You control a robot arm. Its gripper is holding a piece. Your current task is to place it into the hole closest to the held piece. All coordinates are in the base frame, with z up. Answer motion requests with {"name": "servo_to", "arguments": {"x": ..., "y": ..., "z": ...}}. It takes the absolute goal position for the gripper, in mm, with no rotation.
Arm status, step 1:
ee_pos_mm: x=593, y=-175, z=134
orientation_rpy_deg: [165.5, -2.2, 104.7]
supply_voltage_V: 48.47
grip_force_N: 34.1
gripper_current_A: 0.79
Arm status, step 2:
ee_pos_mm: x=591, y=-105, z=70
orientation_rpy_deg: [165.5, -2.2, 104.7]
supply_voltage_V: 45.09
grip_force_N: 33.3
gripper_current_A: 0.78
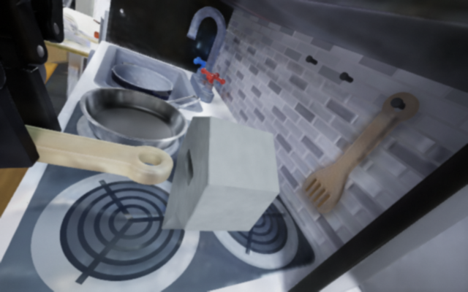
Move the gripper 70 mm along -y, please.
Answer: {"name": "servo_to", "arguments": {"x": 591, "y": -175, "z": 70}}
